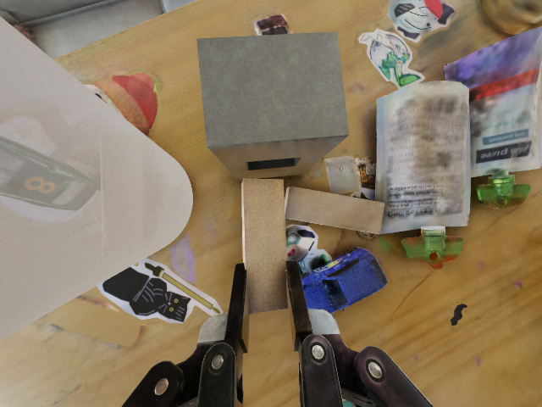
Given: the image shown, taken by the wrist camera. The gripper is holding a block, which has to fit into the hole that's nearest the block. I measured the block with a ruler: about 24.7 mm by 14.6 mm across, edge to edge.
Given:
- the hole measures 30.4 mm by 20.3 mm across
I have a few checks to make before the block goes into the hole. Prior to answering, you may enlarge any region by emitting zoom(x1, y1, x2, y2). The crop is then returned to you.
zoom(150, 100, 370, 320)
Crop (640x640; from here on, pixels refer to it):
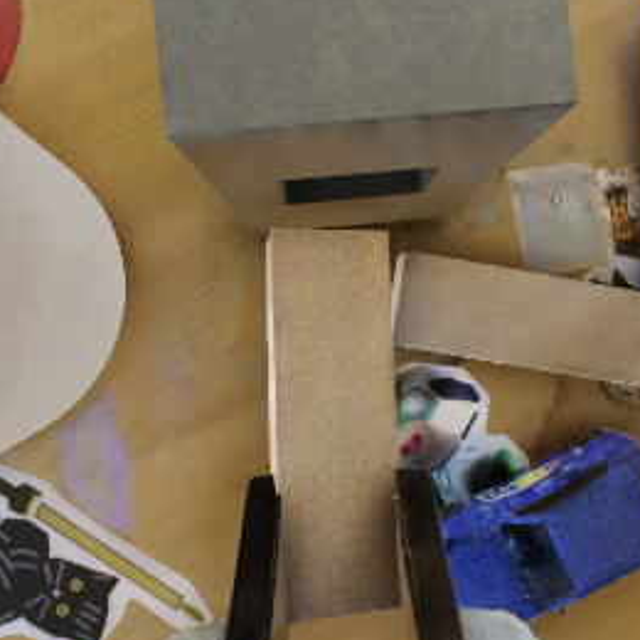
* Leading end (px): (325, 236)
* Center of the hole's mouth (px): (357, 187)
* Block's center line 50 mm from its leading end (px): (332, 472)
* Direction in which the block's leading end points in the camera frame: [-0.04, -1.00, 0.09]
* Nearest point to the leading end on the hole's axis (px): (361, 227)
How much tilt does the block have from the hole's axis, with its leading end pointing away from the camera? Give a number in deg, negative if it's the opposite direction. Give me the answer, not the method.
4
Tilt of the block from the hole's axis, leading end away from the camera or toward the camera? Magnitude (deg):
Away, 4 degrees
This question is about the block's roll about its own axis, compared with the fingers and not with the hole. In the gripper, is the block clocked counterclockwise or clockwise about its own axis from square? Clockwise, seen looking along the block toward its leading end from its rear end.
Clockwise
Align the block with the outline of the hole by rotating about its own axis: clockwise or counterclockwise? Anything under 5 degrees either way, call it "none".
Counterclockwise
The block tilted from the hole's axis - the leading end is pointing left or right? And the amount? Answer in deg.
Right, 4 degrees
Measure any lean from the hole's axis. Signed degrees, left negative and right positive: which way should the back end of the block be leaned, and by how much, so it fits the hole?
+4°
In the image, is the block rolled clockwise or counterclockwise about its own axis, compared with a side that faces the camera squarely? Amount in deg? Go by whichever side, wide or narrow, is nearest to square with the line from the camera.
Clockwise, 10 degrees
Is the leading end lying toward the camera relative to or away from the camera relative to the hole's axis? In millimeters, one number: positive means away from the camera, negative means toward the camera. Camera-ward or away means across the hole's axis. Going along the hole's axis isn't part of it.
7.8
